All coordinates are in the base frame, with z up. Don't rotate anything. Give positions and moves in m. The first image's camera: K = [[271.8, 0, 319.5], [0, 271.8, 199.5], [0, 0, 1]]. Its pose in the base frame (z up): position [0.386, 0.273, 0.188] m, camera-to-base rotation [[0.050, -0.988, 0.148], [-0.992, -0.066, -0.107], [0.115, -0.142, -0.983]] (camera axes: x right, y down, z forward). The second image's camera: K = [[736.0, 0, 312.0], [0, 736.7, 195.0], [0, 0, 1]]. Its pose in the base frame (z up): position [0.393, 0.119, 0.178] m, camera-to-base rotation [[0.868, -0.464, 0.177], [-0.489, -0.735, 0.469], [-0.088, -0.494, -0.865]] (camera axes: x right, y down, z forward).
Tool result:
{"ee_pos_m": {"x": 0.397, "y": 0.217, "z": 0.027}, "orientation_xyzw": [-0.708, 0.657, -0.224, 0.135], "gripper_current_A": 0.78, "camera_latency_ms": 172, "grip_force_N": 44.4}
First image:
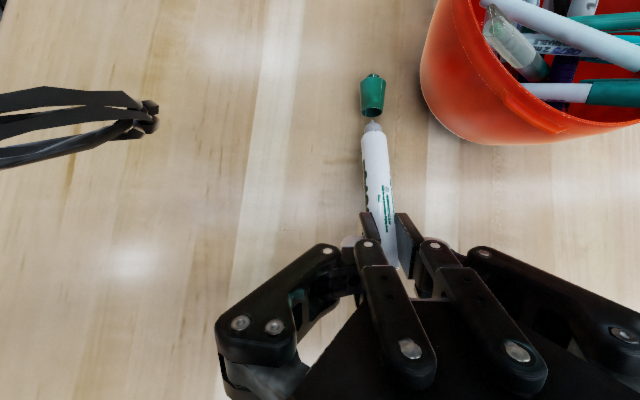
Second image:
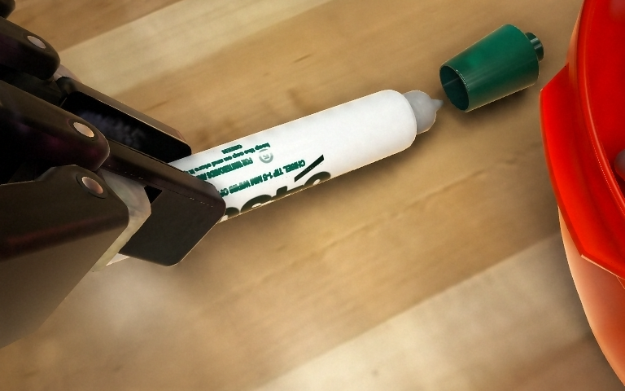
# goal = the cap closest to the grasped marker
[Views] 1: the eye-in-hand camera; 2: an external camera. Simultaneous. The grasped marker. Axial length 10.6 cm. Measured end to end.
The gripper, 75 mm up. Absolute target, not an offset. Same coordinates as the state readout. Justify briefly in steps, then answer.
Now at {"x": 0.397, "y": 0.217, "z": 0.027}
Move by {"x": 0.000, "y": 0.000, "z": 0.075}
x: 0.397 + 0.000 = 0.397
y: 0.217 + 0.000 = 0.217
z: 0.027 + 0.075 = 0.102
So: {"x": 0.397, "y": 0.217, "z": 0.102}
